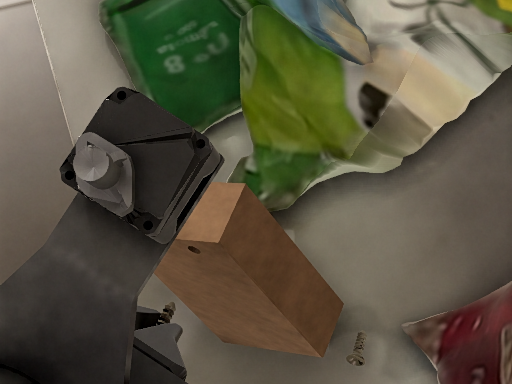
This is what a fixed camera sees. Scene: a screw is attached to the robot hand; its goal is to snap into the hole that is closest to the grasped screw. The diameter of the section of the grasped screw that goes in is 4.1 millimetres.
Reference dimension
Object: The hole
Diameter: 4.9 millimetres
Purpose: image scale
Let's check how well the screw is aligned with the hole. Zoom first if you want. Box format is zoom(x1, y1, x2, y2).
zoom(140, 220, 260, 340)
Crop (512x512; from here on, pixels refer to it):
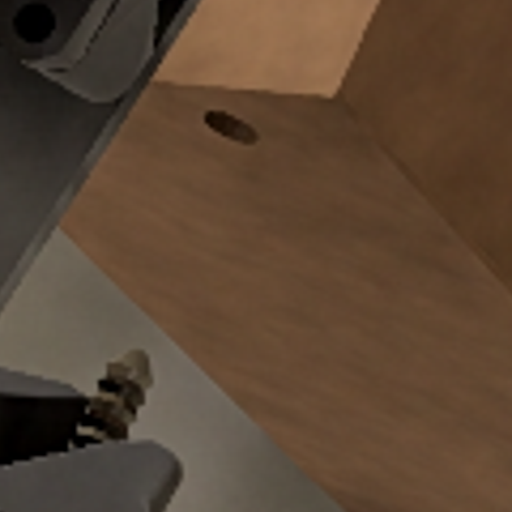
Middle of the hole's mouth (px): [231, 127]
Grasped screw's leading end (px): [140, 352]
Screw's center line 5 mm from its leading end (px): [114, 407]
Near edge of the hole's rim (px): [235, 117]
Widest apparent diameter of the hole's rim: 60 px
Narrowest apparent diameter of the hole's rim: 22 px
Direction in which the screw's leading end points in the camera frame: [0.38, -0.84, 0.39]
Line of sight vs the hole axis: 68°
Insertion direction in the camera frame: [0.37, -0.82, 0.44]
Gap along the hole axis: 22.4 mm
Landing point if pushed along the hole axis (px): [250, 116]
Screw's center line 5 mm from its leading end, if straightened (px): [114, 406]
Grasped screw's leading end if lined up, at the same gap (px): [121, 361]

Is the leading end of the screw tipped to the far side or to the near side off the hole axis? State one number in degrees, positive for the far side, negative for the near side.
-3

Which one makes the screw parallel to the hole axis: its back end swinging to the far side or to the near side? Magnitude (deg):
3° to the near side

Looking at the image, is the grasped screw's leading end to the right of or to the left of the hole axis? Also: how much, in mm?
1.0 mm right

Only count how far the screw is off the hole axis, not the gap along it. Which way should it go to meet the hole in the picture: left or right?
Left

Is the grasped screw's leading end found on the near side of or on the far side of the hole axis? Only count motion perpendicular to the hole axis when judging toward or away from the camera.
Near side

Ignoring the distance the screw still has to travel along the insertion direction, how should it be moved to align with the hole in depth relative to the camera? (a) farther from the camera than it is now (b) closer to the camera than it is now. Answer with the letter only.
a
